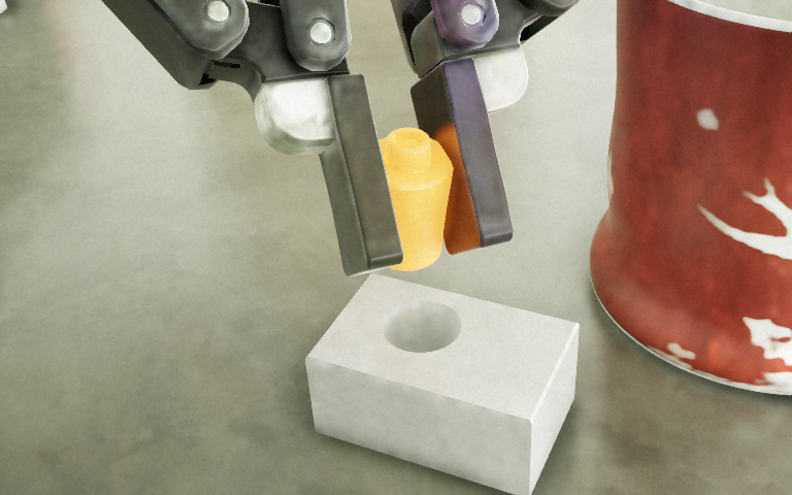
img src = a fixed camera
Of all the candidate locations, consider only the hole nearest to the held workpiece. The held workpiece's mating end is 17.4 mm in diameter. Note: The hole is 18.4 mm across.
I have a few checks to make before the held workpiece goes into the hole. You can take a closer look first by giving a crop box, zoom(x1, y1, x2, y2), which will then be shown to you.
zoom(210, 130, 570, 490)
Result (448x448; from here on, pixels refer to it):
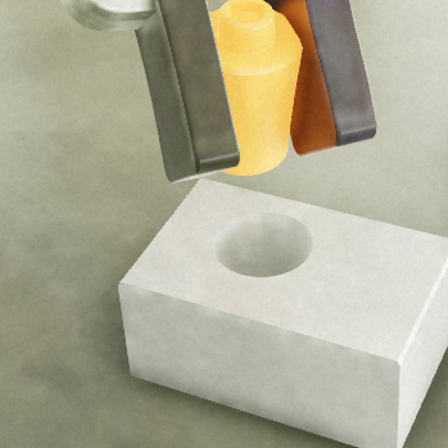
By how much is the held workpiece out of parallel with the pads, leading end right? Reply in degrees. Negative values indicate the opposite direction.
2
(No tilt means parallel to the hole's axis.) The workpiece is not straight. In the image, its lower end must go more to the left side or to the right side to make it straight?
right
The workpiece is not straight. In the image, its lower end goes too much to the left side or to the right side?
left
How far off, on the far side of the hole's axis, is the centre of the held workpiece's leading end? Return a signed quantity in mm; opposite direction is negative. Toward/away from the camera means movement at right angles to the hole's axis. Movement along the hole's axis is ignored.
-1.5
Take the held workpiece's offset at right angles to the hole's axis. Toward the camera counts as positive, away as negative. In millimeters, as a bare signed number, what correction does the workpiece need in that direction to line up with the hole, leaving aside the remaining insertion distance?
-1.5
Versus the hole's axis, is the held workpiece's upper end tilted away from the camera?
No
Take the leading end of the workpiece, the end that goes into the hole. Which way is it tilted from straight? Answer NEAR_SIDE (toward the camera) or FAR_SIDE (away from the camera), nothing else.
FAR_SIDE
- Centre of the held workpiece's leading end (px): (243, 144)
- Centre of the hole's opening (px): (263, 243)
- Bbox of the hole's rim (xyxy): [213, 212, 312, 277]
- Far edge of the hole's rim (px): (261, 212)
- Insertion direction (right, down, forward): [0.05, 0.81, 0.58]
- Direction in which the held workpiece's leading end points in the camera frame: [-0.01, 0.74, 0.67]
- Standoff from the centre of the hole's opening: 23.8 mm
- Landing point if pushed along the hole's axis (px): (249, 249)
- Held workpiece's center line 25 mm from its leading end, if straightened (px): (235, 18)
